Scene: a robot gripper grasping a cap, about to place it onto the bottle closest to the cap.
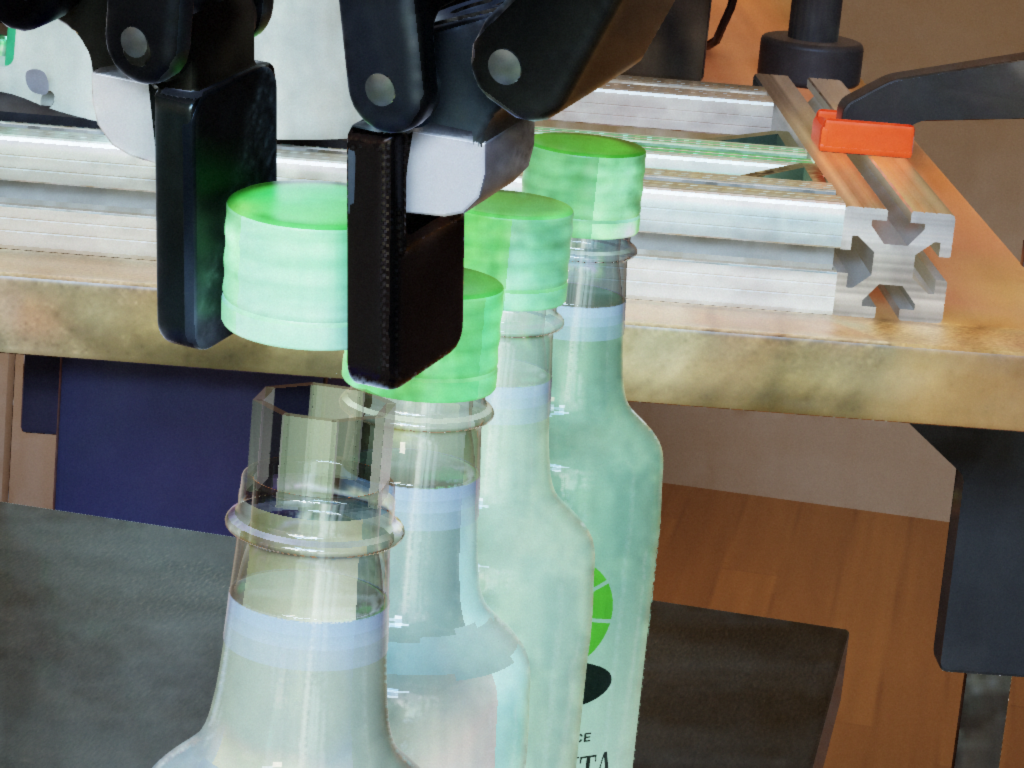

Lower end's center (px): [311, 323]
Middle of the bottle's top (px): [324, 401]
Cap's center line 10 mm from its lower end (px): [314, 255]
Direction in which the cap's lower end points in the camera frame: [-0.06, 0.95, 0.32]
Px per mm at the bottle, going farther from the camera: 1.9
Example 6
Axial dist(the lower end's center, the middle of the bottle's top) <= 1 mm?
No
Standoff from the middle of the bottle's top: 11.0 mm
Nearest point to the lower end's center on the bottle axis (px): [330, 326]
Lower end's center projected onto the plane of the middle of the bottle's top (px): [306, 397]
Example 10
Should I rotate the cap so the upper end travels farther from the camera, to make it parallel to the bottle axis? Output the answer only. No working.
Yes
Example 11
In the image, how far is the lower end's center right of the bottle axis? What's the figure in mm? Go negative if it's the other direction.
-2.7
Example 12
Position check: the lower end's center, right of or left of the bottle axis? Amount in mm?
2.7 mm left
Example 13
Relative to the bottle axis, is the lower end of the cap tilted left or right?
Right
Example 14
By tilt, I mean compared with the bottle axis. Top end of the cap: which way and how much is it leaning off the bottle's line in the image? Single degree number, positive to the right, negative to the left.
-1.8°
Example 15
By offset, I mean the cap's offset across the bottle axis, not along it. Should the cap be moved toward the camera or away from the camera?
toward the camera
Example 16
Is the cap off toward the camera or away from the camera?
away from the camera
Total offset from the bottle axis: 3.0 mm
